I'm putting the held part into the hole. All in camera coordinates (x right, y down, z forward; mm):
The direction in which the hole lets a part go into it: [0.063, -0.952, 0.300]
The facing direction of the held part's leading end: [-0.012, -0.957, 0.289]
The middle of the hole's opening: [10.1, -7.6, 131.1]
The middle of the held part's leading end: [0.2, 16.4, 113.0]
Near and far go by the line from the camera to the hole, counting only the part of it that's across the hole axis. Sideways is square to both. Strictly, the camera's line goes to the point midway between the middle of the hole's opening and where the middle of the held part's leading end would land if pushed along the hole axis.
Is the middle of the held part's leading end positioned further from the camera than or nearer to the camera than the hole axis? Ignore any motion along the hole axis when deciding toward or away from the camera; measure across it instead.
Nearer

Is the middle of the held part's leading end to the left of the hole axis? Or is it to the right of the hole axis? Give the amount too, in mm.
7.8 mm left

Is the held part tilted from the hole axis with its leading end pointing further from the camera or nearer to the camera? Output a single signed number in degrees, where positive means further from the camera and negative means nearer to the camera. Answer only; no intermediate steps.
-1

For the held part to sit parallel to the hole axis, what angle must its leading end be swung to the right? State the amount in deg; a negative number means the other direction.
4
